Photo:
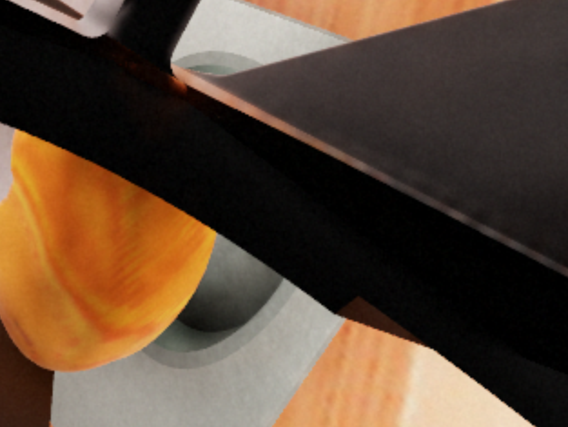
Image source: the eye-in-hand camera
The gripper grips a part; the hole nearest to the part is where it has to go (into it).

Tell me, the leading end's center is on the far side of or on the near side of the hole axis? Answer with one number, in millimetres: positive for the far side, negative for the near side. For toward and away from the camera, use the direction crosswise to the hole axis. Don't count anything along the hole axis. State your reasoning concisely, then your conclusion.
Leading end at [116, 207], hole at [186, 201]
Gap along the axis ≈ 15.7 mm
Pushed straight in, it lands at [154, 203]
Its miss has a component of 32.2 px to the far side
Scale that way ≈ 3.44 px/mm
Offset = 32.2 / 3.44 = 9.4 mm
Final answer: 9.4
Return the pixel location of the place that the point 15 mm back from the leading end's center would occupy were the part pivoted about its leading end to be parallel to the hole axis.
[68, 211]
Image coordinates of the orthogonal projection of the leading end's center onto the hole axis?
[150, 204]
